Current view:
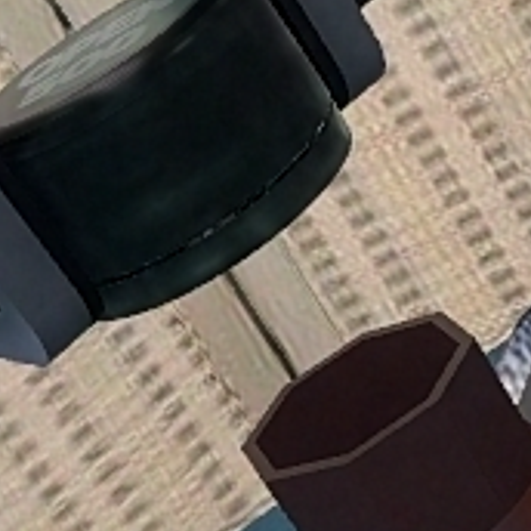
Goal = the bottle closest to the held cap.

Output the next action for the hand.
Move the held cap 2.2 mm to the right and 4.8 mm nearer to the camera. Then push it straight on.

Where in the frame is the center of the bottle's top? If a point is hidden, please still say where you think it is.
[355, 393]

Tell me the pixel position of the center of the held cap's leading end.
[214, 219]

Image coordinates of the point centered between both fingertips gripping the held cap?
[141, 153]

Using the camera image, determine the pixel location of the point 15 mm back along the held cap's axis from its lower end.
[121, 84]

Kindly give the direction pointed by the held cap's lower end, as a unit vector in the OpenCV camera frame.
[0.51, 0.78, 0.36]

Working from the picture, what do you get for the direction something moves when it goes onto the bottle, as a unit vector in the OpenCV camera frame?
[0.49, 0.80, 0.35]

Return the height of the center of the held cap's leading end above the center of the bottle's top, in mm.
19.8 mm

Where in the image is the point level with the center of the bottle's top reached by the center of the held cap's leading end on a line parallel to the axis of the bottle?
[324, 389]

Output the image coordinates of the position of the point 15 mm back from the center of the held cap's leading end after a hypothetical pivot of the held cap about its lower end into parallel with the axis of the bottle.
[125, 81]

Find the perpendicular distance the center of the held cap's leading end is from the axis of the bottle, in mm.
5.3 mm
